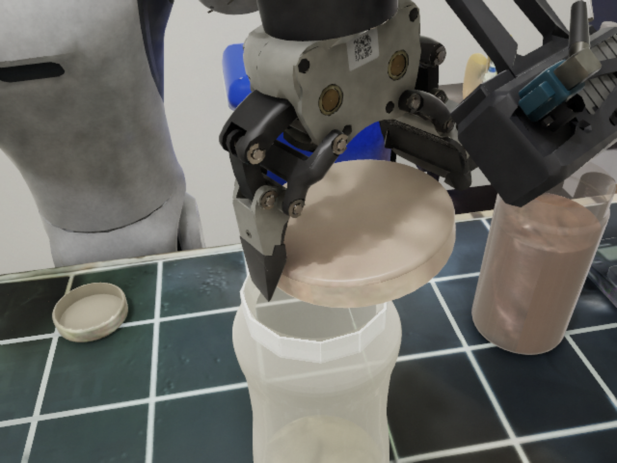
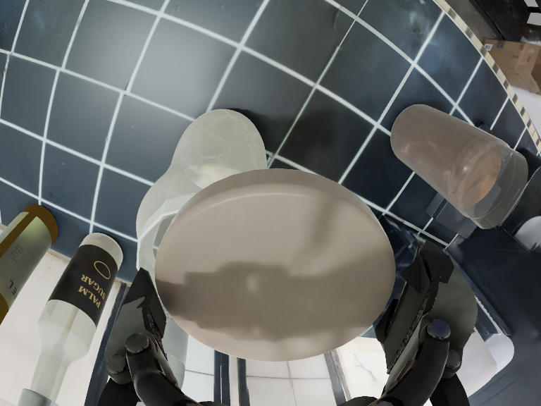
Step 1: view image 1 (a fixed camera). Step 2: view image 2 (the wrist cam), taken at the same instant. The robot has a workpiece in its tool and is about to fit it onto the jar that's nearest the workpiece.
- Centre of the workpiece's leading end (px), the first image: [354, 238]
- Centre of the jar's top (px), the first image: [315, 286]
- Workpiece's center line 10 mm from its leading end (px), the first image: [352, 223]
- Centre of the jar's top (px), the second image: [208, 270]
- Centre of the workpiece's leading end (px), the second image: [275, 274]
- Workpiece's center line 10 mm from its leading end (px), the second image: [275, 289]
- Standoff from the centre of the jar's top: 12.3 mm
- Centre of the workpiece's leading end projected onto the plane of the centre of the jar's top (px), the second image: [271, 257]
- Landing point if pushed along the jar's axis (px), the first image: [354, 255]
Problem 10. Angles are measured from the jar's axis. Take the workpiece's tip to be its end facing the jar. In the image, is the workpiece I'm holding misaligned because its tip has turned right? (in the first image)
Yes
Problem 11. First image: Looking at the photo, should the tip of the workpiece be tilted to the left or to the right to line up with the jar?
To the left.
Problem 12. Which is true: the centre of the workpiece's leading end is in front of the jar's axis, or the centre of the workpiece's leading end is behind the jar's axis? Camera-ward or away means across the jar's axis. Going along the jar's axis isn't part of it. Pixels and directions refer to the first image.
Behind
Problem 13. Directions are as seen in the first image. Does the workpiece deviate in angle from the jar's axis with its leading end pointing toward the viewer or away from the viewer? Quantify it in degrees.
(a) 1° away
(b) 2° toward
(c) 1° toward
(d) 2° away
d
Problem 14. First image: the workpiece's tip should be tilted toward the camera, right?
yes
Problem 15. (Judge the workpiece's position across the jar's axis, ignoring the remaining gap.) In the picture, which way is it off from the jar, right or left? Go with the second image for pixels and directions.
right
